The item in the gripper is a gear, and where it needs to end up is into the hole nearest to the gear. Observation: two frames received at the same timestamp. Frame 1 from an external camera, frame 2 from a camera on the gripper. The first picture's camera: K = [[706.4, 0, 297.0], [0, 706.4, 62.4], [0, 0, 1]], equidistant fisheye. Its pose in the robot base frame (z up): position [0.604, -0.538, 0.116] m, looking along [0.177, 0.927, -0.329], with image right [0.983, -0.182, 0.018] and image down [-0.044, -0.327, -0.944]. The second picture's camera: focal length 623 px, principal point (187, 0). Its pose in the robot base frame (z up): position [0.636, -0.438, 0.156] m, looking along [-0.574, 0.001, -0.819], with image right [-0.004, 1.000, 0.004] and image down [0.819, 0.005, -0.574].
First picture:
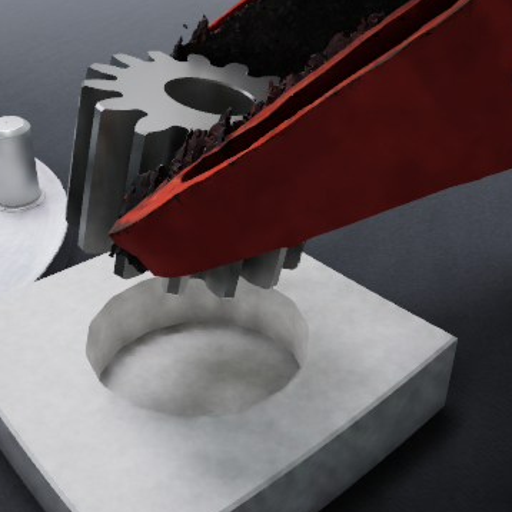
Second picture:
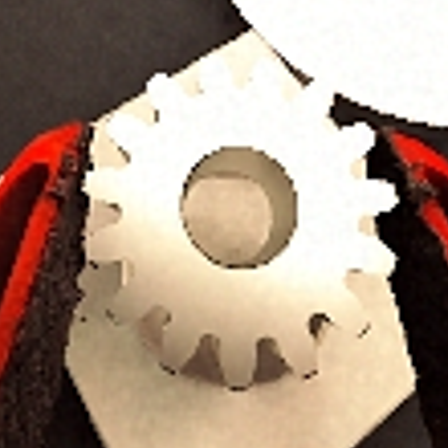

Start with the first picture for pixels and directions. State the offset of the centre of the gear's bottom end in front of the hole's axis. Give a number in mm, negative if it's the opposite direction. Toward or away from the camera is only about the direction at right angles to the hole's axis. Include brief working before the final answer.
The first picture: lower end at (184, 226), hole at (197, 335)
The second picture: lower end at (226, 216), hole at (231, 259)
Let g be the gap along the axis, d the offset away from the first picture's camera, and s the offset to the right in the first picture
s ≈ -0.8 mm
In the first picture it looks 19.4 mm out along the axis: 0.75 g + 0.66 d = 19.4
In the second picture it looks -2.6 mm across the axis (right is positive): 0.96 d + 0.29 s = -2.6
Solving: g = 28.0 mm, d = -2.5 mm
Final answer: 2.5
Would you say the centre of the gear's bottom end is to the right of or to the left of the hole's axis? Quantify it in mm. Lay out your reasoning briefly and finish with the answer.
Lower end at (184, 226), hole at (197, 335)
Gap along the axis ≈ 27.9 mm
Pushed straight in, it lands at (193, 343)
Its miss has a component of 4.0 px to the left
Scale that way ≈ 5.02 px/mm
Offset = 4.0 / 5.02 = 0.8 mm
Final answer: left, 0.8 mm
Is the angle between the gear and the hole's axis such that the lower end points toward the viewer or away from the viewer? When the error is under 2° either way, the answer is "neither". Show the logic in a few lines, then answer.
If it were straight, the gear would be seen about 58° from end-on
It's seen about 59° from end-on
Its top leans 59 - 58 = 1° away from the viewer, so its lower end points toward the viewer
Final answer: neither
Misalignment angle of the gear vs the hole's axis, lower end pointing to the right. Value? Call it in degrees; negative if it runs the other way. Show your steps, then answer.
Lower end at (184, 226)
20 mm back along its center line: (205, 124)
If it were straight, that would be at (178, 123)
The difference has a component of 26.6 px to the right
At about 6.04 px/mm, that's 26.6 / 6.04 = 4.4 mm
Its top leans asin(4.4 / 20) = 13° that way, so its lower end points to the left
Final answer: -13
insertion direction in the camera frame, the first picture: [-0.02, 0.94, 0.33]
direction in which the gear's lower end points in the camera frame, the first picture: [-0.23, 0.93, 0.28]
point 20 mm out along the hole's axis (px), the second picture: (237, 233)
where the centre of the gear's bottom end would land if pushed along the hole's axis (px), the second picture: (219, 255)
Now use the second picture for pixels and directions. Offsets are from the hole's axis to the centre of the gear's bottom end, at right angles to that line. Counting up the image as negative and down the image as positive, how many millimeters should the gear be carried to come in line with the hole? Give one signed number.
+0.8 mm
